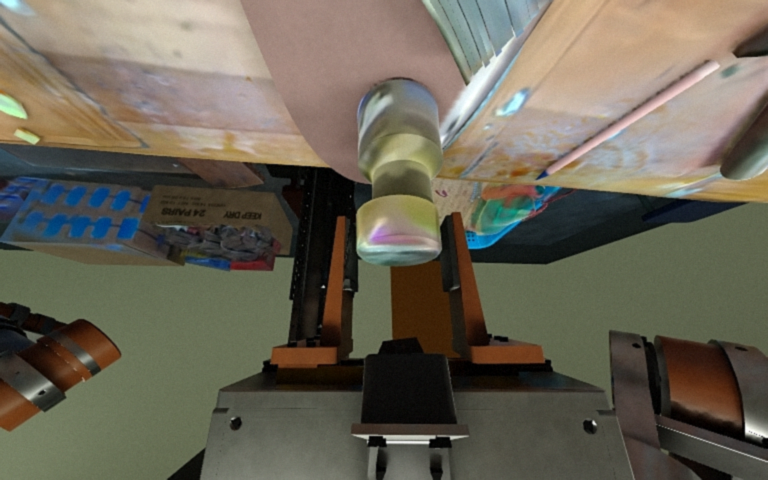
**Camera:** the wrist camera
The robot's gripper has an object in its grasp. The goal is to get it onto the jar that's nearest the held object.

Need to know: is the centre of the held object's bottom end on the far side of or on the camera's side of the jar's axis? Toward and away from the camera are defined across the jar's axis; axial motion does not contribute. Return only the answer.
Camera's side
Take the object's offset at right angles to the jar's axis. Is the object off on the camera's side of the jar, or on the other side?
the camera's side
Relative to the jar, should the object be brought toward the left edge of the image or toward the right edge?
It should be brought toward the right edge.
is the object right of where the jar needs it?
no
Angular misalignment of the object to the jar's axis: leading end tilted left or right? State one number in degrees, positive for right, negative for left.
0
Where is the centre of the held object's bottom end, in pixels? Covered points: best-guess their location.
(397, 218)
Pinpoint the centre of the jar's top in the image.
(402, 208)
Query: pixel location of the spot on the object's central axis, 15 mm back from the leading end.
(398, 242)
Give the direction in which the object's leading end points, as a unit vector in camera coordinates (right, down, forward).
[-0.01, -0.93, 0.37]
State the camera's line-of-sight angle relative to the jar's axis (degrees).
61°
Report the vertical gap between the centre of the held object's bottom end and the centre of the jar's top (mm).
11 mm
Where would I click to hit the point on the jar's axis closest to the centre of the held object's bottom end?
(403, 223)
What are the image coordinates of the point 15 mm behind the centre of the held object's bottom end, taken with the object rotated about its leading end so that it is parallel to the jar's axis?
(398, 242)
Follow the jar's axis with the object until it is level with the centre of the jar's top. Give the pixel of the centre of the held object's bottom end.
(396, 202)
